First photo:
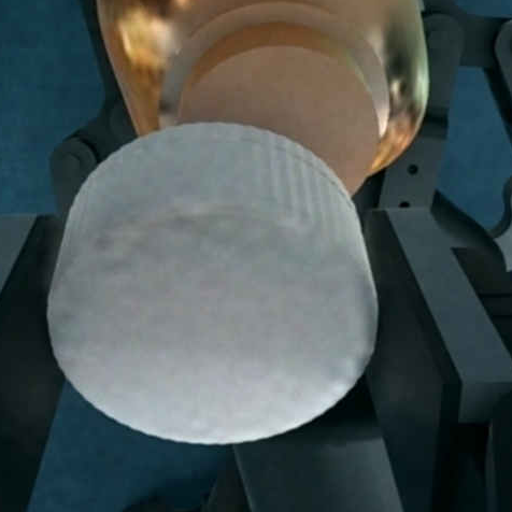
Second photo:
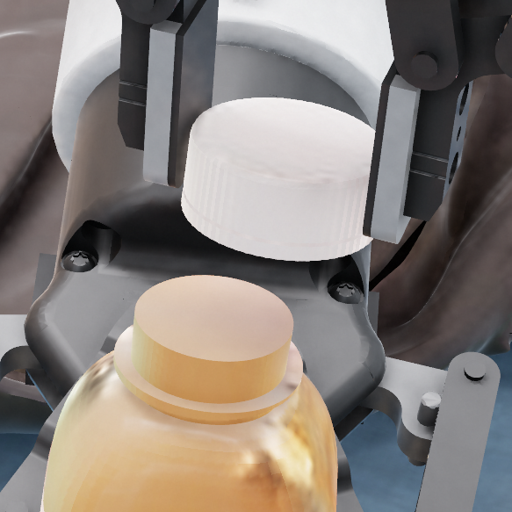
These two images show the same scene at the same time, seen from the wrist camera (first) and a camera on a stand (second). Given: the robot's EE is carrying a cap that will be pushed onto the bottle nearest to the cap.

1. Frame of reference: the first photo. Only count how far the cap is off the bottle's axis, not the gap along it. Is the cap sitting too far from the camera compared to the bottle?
Yes

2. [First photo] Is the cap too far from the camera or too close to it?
Too far from the camera, by 2.1 mm.

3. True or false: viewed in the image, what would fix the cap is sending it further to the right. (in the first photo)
True

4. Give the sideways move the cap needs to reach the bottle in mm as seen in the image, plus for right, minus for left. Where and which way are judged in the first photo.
+9.8 mm

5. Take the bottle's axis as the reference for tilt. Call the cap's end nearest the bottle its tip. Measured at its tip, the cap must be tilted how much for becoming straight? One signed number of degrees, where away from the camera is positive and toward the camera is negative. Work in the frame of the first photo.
+4°

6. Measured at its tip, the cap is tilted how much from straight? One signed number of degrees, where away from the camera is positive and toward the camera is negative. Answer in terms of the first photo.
-4°

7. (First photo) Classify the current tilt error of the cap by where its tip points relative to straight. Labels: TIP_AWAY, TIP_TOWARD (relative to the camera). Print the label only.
TIP_TOWARD
